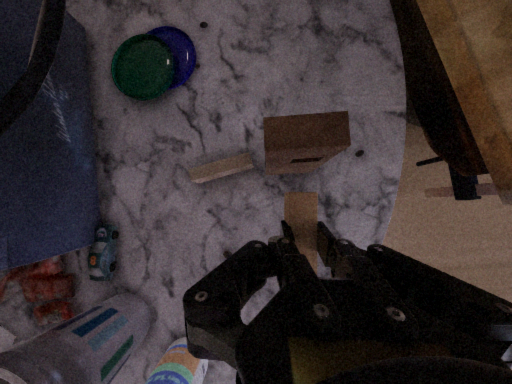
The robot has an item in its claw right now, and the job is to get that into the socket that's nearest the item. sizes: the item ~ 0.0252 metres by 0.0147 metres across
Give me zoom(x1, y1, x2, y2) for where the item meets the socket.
zoom(230, 150, 360, 280)
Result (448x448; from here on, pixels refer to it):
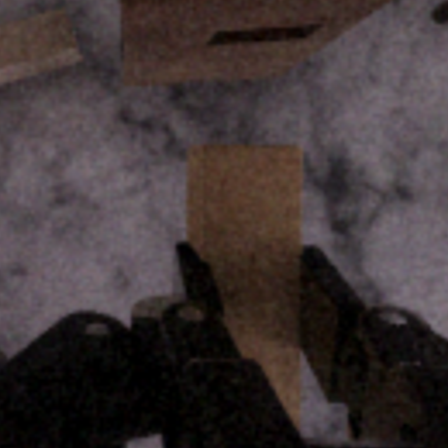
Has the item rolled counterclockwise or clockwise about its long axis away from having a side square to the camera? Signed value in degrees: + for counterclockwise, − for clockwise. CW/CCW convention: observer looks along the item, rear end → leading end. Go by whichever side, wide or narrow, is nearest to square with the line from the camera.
-21
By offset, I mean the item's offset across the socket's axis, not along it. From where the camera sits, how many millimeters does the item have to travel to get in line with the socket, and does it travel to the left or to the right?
6.7 mm, to the right
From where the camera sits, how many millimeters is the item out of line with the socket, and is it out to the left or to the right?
6.7 mm, to the left
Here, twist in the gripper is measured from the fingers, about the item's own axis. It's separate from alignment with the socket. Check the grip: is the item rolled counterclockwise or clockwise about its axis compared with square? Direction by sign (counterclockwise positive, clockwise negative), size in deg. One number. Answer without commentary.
-10
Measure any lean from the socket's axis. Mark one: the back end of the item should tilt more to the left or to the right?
right
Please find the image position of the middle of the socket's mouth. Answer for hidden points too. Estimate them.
(262, 35)
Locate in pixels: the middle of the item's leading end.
(243, 146)
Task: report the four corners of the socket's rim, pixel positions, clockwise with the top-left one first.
(214, 31), (324, 24), (305, 39), (206, 45)
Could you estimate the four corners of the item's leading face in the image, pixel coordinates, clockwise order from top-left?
(187, 146), (204, 143), (303, 146), (277, 148)
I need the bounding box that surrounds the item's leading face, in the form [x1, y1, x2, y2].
[187, 143, 303, 148]
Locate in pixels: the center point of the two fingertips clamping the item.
(241, 278)
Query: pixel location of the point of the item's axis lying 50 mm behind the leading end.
(241, 343)
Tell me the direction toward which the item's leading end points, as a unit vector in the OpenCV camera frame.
[0.02, -1.00, 0.04]
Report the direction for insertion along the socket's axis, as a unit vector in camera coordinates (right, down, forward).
[-0.05, -1.00, 0.06]
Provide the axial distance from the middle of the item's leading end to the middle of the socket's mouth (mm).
28.0 mm
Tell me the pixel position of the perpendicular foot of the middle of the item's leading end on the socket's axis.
(270, 144)
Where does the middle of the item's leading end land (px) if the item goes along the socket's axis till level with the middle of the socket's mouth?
(235, 38)
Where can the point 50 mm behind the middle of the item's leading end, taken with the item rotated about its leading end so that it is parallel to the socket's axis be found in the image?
(256, 344)
